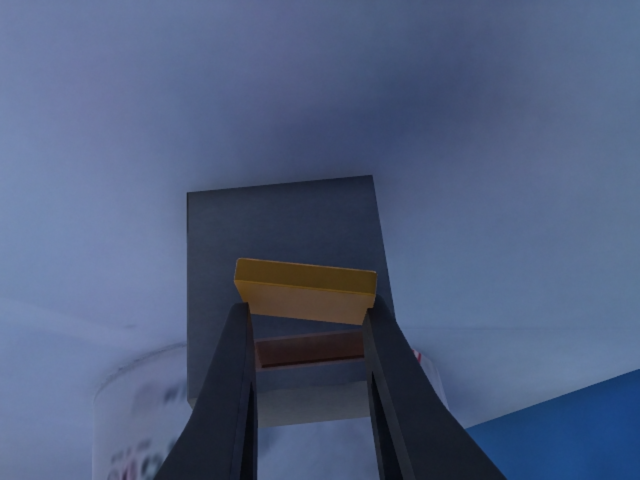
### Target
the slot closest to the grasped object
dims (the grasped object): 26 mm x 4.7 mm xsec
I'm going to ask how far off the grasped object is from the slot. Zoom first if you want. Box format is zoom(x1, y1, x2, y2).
zoom(240, 170, 460, 390)
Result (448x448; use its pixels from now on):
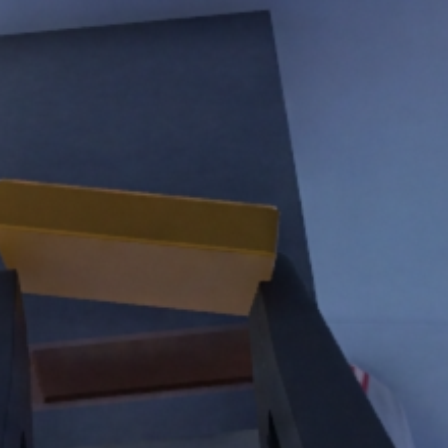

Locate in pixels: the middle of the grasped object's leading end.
[141, 283]

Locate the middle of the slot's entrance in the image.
[149, 365]

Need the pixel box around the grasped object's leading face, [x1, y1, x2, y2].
[16, 249, 266, 318]

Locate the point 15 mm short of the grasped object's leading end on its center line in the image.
[137, 247]

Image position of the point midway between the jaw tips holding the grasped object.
[136, 293]

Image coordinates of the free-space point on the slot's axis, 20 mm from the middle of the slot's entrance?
[142, 295]

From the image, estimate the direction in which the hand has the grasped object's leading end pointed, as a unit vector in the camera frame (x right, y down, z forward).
[0.01, 0.32, 0.95]

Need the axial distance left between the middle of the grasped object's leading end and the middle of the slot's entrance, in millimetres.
23.9

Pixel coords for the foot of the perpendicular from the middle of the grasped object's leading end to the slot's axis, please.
[141, 280]

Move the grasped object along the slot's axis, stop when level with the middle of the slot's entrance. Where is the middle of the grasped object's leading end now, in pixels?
[149, 368]

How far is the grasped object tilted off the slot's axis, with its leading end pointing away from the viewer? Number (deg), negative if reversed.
12

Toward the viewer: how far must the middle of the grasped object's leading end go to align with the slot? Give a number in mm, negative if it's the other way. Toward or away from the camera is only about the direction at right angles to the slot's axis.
-0.4

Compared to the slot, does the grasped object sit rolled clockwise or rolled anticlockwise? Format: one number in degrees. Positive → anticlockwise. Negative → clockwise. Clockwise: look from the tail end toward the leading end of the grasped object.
-12

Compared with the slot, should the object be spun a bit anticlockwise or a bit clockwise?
anticlockwise

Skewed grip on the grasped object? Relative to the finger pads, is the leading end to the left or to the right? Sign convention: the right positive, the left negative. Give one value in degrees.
2

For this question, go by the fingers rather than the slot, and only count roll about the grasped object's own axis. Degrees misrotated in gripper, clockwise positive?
+10°

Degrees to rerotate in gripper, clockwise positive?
-10°
